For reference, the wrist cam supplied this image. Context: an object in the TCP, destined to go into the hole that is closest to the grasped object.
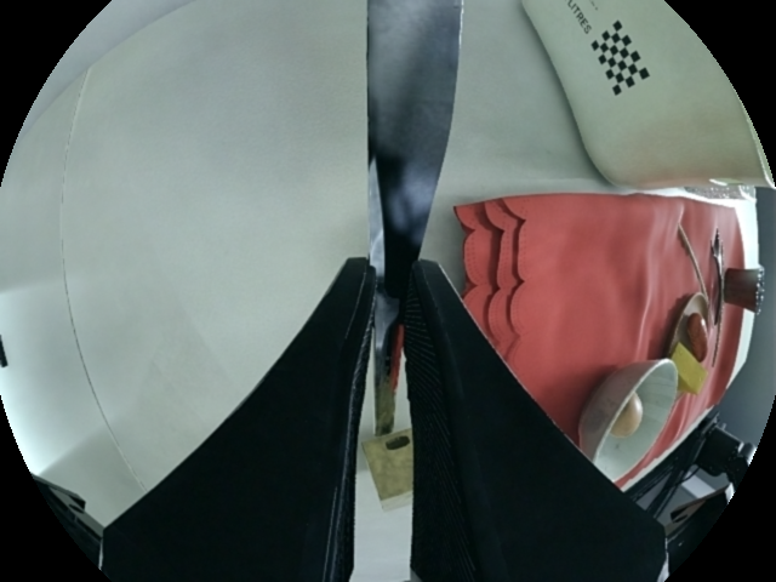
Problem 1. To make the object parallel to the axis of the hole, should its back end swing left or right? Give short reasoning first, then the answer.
Leading end at (383, 433)
50 mm back along its center line: (385, 396)
If it were straight, that would be at (379, 383)
The difference has a component of 6.1 px right
At about 2.38 px/mm, that's 6.1 / 2.38 = 2.6 mm
Its back end leans asin(2.6 / 50) = 3° that way, so its leading end points left
So: Left

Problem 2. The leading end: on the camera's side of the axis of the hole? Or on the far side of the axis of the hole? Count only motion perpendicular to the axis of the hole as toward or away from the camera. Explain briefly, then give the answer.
Leading end at (383, 433), hole at (397, 442)
Gap along the axis ≈ 5.4 mm
Pushed straight in, it lands at (383, 436)
Its miss has a component of 6.4 px away from the camera
Scale that way ≈ 1.51 px/mm
Offset = 6.4 / 1.51 = 4.2 mm
So: Far side

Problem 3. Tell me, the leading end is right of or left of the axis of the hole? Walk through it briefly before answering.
Leading end at (383, 433), hole at (397, 442)
Gap along the axis ≈ 5.4 mm
Pushed straight in, it lands at (383, 436)
Its miss has a component of 13.5 px left
Scale that way ≈ 1.73 px/mm
Offset = 13.5 / 1.73 = 7.8 mm
So: Left

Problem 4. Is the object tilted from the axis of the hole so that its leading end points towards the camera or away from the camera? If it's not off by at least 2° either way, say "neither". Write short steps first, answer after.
If it were straight, the object would be seen about 25° from end-on
It's seen about 18° from end-on
Its back end leans 25 - 18 = 7° towards the camera, so its leading end points away from the camera
So: Away

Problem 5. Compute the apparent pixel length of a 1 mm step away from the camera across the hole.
1.5

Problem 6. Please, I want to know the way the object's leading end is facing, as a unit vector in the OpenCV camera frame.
[-0.03, 0.74, 0.68]
